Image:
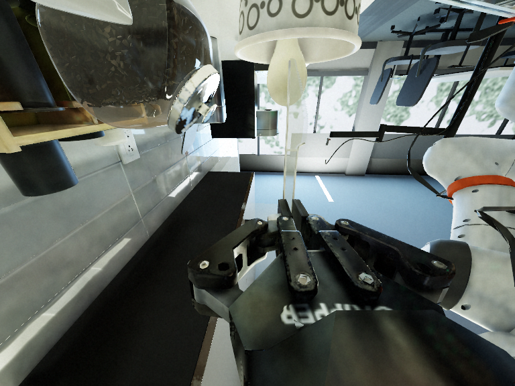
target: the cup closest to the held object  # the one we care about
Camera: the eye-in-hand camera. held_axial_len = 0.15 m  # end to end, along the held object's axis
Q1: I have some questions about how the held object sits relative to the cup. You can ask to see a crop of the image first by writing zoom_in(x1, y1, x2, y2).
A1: zoom_in(190, 0, 410, 220)
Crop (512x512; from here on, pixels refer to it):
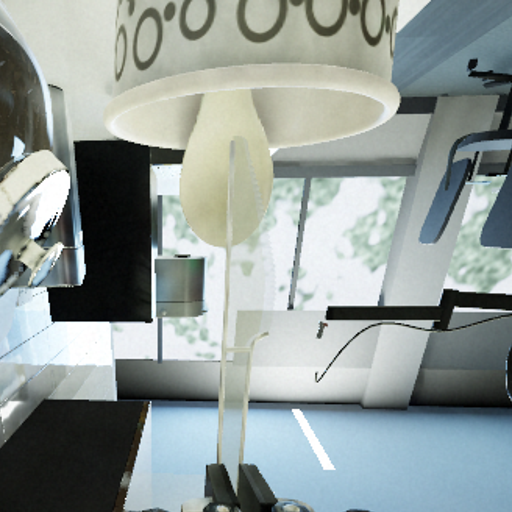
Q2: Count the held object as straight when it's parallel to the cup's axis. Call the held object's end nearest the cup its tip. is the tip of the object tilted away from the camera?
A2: yes
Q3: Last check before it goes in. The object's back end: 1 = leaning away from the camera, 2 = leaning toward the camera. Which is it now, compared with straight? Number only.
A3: 2
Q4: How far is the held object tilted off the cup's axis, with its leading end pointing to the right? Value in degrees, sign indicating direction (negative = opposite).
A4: -0.9
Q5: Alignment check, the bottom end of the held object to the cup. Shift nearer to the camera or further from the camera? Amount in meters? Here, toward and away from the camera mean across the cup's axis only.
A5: Can't tell exactly from this view: somewhere between 0.012 m nearer and 0.002 m nearer. A closer look or another angle would help.
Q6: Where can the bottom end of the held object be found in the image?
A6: (240, 135)
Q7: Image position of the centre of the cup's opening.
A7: (241, 126)
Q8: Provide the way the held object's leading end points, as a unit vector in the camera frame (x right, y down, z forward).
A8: [0.01, -0.96, -0.26]
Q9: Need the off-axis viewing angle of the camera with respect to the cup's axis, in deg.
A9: 80.2°
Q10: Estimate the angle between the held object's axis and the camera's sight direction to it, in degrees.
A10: 68.5°
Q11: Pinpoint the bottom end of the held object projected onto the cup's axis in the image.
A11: (241, 132)
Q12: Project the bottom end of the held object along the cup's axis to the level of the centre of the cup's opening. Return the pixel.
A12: (241, 130)
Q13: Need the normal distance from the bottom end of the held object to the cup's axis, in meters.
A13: 0.005 m
